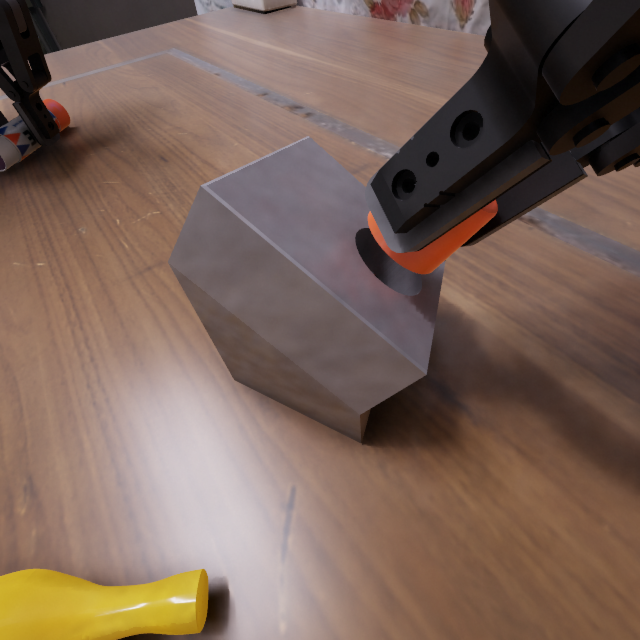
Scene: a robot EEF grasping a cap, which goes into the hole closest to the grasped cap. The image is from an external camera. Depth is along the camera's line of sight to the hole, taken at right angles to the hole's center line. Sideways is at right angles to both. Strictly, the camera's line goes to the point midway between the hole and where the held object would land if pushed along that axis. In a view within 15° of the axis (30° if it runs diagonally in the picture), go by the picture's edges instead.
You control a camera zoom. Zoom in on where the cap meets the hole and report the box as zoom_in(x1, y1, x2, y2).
zoom_in(270, 180, 440, 350)
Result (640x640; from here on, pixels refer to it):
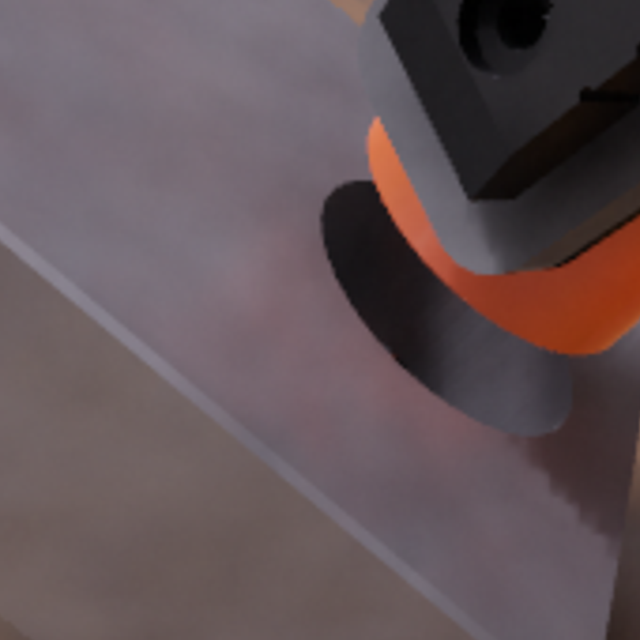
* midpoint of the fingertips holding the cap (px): (625, 108)
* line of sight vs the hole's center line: 65°
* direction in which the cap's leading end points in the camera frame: [-0.51, 0.53, 0.68]
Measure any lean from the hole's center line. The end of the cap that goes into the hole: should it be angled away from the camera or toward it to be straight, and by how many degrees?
Toward the camera, 3°
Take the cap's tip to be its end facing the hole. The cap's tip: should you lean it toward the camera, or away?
toward
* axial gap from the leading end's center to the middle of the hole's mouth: 7.9 mm
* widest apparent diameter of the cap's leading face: 326 px
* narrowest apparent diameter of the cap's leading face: 146 px
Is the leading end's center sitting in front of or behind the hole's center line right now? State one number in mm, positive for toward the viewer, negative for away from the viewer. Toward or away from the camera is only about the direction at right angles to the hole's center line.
0.1
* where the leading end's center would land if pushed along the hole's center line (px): (435, 287)
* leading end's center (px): (498, 225)
